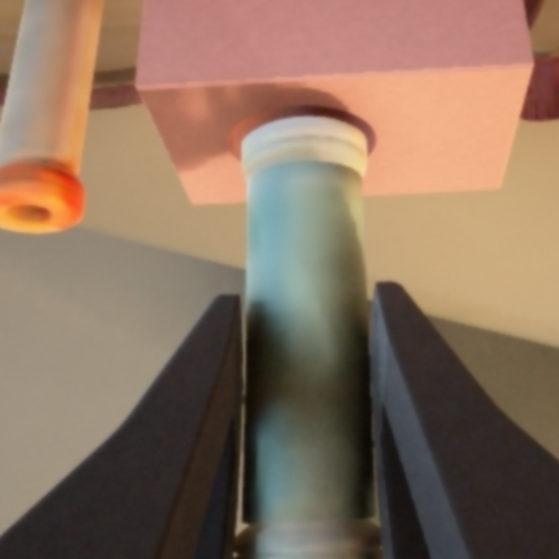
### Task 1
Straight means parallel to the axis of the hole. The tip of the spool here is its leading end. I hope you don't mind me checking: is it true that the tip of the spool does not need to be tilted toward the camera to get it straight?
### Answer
Yes
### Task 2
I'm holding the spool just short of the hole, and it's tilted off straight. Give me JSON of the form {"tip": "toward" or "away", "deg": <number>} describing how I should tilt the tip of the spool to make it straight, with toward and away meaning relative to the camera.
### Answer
{"tip": "away", "deg": 5}
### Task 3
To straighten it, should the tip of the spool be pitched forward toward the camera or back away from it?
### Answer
The tip should be pitched back away from the camera.
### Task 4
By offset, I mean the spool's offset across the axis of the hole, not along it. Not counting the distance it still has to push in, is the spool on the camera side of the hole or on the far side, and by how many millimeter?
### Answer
On the camera side, 9.0 mm.
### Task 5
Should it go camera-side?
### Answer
No.
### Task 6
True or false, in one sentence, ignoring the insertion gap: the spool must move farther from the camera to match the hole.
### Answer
True, it must move farther from the camera.
